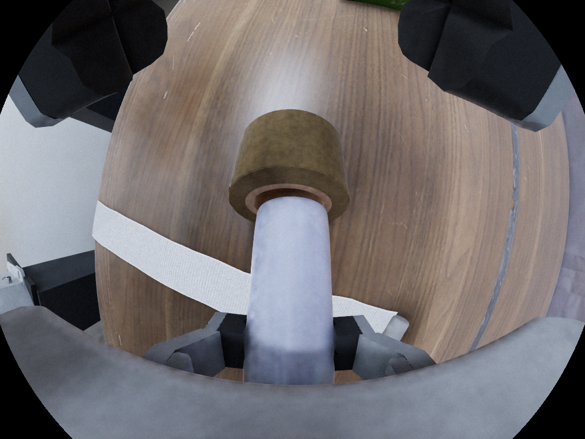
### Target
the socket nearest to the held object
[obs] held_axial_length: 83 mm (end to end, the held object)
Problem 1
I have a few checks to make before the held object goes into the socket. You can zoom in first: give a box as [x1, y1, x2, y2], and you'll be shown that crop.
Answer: [150, 160, 420, 430]
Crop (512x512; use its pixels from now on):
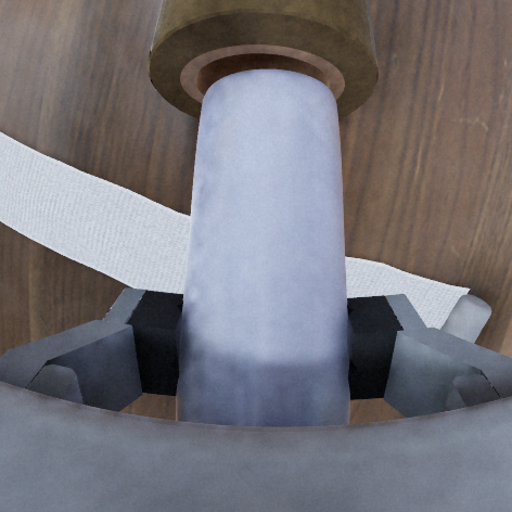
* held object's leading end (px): [269, 102]
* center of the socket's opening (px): [262, 86]
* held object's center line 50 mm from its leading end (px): [265, 298]
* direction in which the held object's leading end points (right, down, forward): [0.02, -0.85, 0.53]
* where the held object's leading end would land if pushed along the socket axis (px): [270, 87]
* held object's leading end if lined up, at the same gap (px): [261, 100]
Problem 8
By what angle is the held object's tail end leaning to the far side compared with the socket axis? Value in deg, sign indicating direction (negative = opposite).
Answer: -6
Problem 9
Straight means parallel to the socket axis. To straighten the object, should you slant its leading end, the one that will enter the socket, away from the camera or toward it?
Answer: toward
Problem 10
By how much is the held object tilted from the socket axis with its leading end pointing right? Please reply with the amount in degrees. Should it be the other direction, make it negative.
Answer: -1
